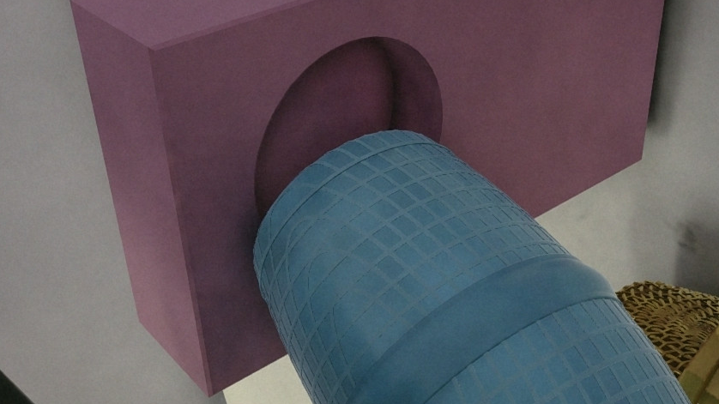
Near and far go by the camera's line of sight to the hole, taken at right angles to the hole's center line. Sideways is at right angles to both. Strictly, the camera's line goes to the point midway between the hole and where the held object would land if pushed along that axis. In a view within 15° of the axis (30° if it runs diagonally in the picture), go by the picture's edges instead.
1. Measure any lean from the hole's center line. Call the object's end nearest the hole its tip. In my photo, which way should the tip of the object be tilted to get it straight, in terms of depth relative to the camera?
Away from the camera

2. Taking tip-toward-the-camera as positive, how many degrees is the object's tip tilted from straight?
9 degrees

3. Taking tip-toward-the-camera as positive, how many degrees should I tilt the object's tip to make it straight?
-9 degrees

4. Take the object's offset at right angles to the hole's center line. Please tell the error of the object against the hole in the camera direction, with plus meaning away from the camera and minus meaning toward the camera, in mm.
-2.6 mm

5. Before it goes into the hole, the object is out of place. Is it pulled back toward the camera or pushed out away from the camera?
Pulled back

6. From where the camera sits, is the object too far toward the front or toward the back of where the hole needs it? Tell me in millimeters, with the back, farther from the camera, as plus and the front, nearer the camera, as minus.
-2.6 mm

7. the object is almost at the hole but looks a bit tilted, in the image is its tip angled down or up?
its tip is angled up.

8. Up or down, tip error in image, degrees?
Up 16°

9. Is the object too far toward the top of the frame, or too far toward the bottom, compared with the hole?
Too far toward the bottom
